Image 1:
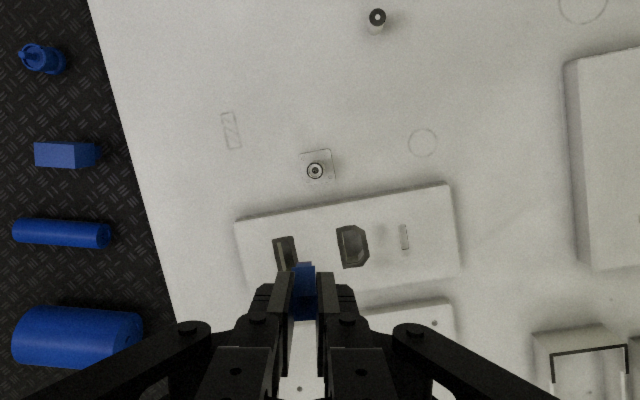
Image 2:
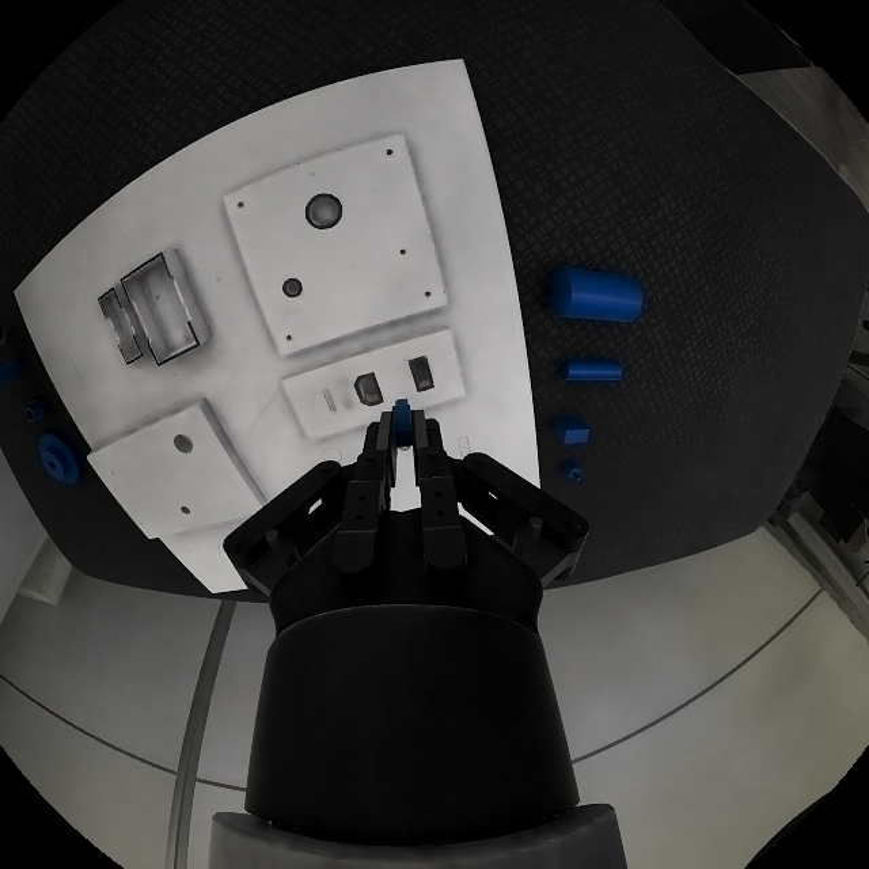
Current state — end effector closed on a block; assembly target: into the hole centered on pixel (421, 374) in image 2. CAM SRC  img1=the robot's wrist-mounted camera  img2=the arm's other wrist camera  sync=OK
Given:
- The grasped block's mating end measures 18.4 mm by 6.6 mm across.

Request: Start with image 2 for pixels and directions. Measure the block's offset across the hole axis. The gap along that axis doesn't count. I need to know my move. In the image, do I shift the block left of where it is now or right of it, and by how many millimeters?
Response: Right of it, 15.1 mm

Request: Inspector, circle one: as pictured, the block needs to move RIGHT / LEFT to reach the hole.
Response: Right

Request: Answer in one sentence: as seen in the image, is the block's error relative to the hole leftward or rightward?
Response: Its error is leftward.

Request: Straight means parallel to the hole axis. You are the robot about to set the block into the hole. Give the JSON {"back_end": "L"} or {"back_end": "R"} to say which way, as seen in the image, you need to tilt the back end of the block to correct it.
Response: {"back_end": "R"}

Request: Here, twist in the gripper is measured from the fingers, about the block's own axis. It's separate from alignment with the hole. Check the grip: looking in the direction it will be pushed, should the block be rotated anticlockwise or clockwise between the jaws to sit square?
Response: It should be rotated clockwise between the jaws.

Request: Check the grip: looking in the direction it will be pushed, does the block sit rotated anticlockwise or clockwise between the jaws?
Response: It sits rotated anticlockwise between the jaws.

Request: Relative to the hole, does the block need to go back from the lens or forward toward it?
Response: Forward toward the lens, 2.7 mm.

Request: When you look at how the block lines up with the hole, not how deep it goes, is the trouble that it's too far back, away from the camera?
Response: Yes

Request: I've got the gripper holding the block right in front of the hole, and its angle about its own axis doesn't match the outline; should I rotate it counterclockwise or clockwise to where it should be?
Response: Rotate it 6° counterclockwise.

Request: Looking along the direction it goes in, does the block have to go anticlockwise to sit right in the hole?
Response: Yes

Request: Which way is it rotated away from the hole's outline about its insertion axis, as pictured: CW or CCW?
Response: CW
